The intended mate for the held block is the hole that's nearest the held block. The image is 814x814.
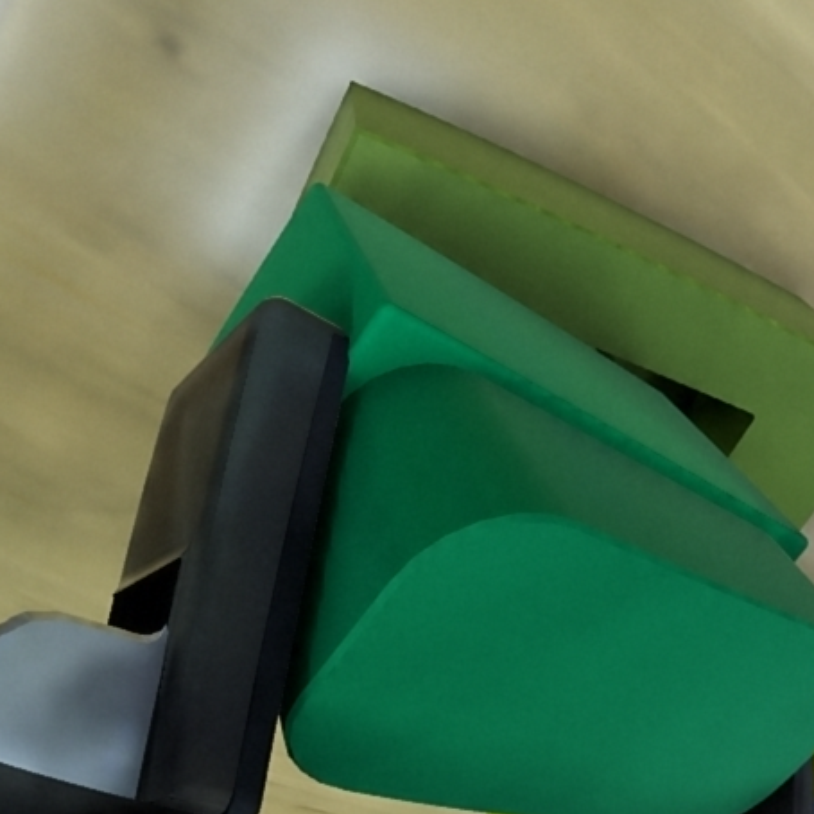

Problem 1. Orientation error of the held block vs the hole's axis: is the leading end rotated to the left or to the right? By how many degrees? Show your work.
Leading end at [448, 393]
50 mm back along its center line: [609, 658]
If it were straight, that would be at [520, 678]
The difference has a component of 90.8 px to the right
At about 11.38 px/mm, that's 90.8 / 11.38 = 8.0 mm
Its rear end leans asin(8.0 / 50) = 9° that way, so its leading end points to the left
Final answer: left, 9°
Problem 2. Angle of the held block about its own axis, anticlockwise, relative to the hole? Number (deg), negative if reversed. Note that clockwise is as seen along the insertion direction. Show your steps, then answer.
Across its leading end, its midline runs from [385, 479] to [515, 300]
Matched to the hole, that would run from [403, 485] to [498, 292]
So it's rolled about 11° clockwise
Final answer: -11
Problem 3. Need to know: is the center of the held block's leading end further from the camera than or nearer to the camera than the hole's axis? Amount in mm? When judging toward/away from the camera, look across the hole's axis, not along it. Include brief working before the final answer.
Leading end at [448, 393], hole at [542, 438]
Gap along the axis ≈ 8.7 mm
Pushed straight in, it lands at [441, 363]
Its miss has a component of 103.8 px nearer to the camera
Scale that way ≈ 5.64 px/mm
Offset = 103.8 / 5.64 = 18.4 mm
Final answer: nearer, 18.4 mm
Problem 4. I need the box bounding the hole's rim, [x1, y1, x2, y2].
[303, 266, 757, 565]
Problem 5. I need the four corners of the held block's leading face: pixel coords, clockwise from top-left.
[315, 178], [665, 395], [544, 547], [185, 388]
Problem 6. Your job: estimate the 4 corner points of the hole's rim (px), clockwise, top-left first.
[393, 266], [757, 415], [650, 565], [303, 460]
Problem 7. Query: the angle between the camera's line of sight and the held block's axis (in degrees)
34°
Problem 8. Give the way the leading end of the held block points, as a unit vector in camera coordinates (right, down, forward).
[-0.28, -0.44, 0.85]
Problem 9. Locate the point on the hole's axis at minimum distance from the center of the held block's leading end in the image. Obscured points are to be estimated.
[555, 470]
